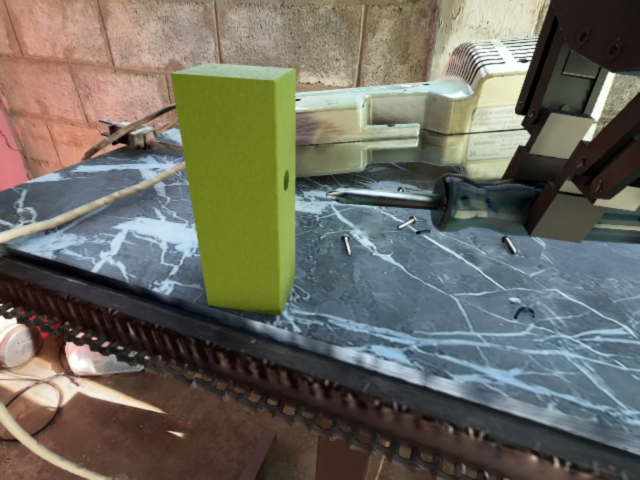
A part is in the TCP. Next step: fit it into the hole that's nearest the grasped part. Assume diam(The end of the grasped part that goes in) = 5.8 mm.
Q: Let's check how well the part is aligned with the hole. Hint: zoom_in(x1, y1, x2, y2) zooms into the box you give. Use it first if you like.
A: zoom_in(250, 110, 440, 300)
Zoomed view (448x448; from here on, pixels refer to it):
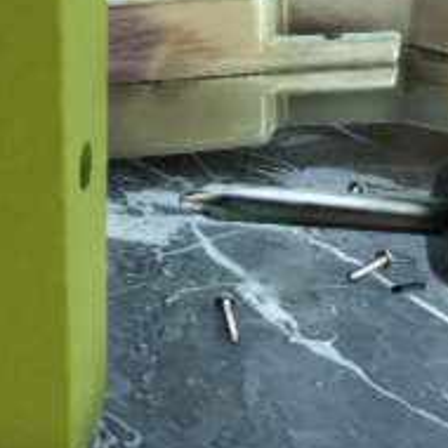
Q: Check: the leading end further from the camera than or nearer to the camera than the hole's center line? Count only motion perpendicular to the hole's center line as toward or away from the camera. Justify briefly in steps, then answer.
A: Leading end at (179, 199), hole at (85, 166)
Gap along the axis ≈ 16.6 mm
Pushed straight in, it lands at (74, 188)
Its miss has a component of 9.7 px nearer to the camera
Scale that way ≈ 1.48 px/mm
Offset = 9.7 / 1.48 = 6.6 mm
Answer: nearer
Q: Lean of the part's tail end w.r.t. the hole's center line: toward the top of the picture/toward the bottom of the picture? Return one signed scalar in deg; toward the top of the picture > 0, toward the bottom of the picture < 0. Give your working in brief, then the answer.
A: Leading end at (179, 199)
30 mm back along its center line: (375, 213)
If it were straight, that would be at (378, 220)
The difference has a component of 7.0 px toward the top of the picture
At about 6.69 px/mm, that's 7.0 / 6.69 = 1.0 mm
Its tail end leans asin(1.0 / 30) = 2° that way, so its leading end points toward the bottom of the picture
Answer: 2
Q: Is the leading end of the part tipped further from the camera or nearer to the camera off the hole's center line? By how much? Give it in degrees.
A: 7° nearer
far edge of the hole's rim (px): (91, 167)
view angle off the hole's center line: 77°
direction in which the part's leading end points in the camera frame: [-1.00, -0.07, 0.00]
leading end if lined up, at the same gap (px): (186, 177)
